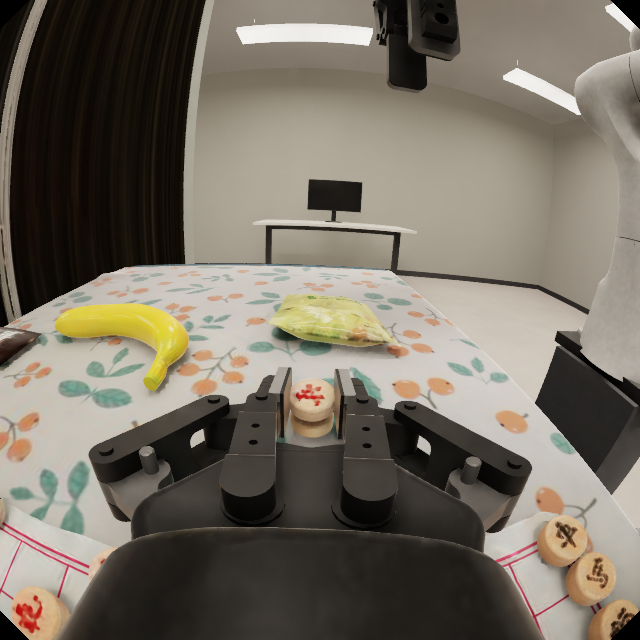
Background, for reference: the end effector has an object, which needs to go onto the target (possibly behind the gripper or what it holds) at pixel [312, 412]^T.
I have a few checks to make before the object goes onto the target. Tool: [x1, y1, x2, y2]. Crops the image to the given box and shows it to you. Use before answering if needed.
[250, 350, 350, 450]
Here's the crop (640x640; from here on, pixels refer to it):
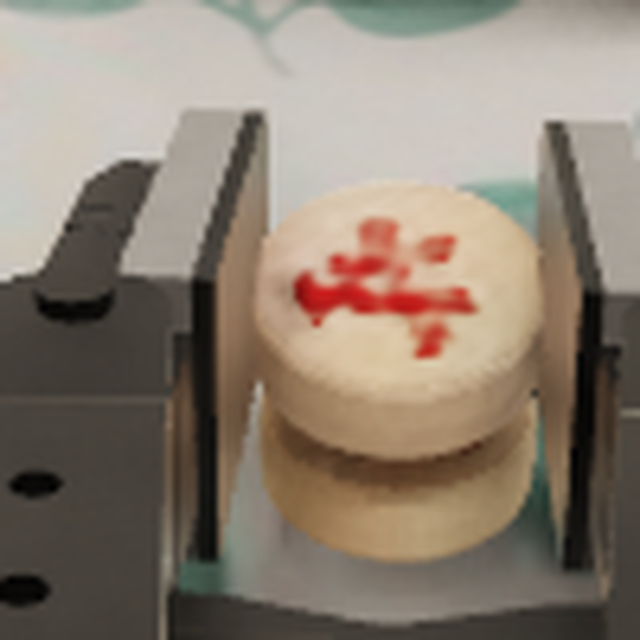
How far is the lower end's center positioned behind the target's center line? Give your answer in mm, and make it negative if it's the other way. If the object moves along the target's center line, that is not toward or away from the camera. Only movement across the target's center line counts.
-5
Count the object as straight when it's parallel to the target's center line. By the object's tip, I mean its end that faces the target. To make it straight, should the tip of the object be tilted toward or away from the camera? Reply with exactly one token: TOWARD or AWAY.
TOWARD
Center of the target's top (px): (399, 398)
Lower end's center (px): (398, 354)
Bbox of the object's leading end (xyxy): [251, 252, 544, 467]
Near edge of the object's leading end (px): (393, 467)
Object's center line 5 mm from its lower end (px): (399, 313)
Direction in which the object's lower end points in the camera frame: [-0.03, 0.85, 0.52]
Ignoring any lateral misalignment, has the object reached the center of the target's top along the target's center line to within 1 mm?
No
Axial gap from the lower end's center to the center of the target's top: 9 mm
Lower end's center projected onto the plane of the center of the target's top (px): (394, 433)
